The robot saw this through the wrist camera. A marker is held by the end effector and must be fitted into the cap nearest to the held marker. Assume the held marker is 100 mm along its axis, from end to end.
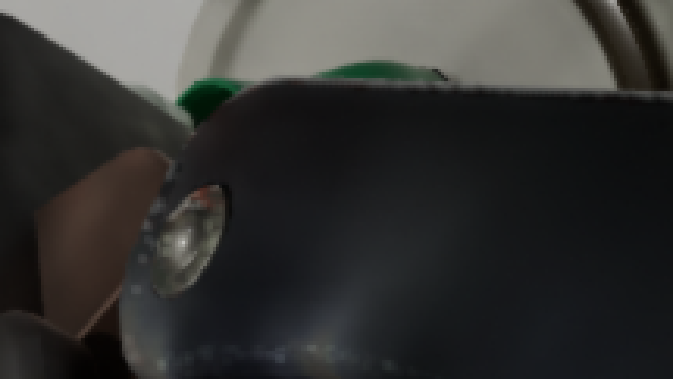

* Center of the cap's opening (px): [209, 131]
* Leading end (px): [204, 123]
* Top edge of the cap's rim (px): [212, 84]
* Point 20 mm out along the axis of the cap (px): [91, 125]
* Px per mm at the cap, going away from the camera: 8.4
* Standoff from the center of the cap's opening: 1.9 mm
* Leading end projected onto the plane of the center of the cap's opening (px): [214, 124]
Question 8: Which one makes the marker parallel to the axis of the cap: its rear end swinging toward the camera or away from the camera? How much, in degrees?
Unclear from this view: probably between 3° toward and 26° away. I'd look again from closer, or from another side.
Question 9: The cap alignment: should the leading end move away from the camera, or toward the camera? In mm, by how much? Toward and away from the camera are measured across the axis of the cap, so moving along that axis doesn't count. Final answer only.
Away, 0.5 mm
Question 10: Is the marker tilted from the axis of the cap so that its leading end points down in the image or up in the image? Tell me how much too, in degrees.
Unclear from this view: somewhere between 24° up and 5° down. I'd look again from closer, or from another side.
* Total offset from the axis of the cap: 0.9 mm
